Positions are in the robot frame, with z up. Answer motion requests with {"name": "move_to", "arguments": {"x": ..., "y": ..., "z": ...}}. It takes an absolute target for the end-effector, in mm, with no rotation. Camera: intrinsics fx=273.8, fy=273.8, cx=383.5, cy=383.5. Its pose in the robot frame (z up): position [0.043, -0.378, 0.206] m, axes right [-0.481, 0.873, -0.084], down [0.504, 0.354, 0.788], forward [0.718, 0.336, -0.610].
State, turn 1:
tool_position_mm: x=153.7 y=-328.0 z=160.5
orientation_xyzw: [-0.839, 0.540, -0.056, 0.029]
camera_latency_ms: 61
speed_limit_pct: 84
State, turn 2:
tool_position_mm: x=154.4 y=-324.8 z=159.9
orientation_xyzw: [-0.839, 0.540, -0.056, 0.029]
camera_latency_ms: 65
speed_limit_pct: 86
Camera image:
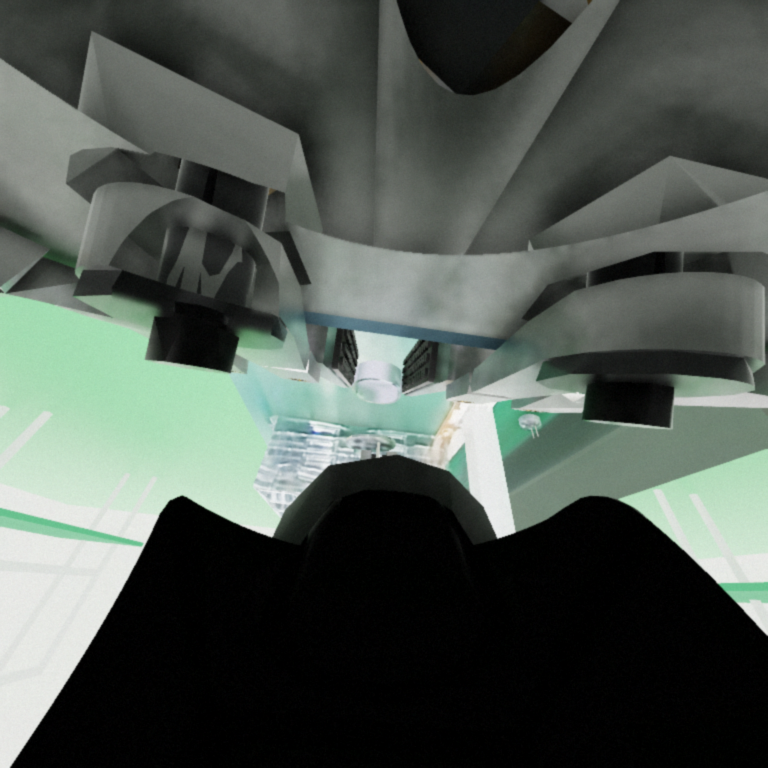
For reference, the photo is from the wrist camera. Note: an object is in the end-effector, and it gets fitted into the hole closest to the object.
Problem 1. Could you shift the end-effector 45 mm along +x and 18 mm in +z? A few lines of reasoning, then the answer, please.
Now at x=154.4 y=-324.8 z=159.9
Move by x=45.0 y=0.0 z=18.0
x: 154.4 + 45.0 = 199.4
y: -324.8 + 0.0 = -324.8
z: 159.9 + 18.0 = 177.9
=> {"name": "move_to", "arguments": {"x": 199.4, "y": -324.8, "z": 177.9}}
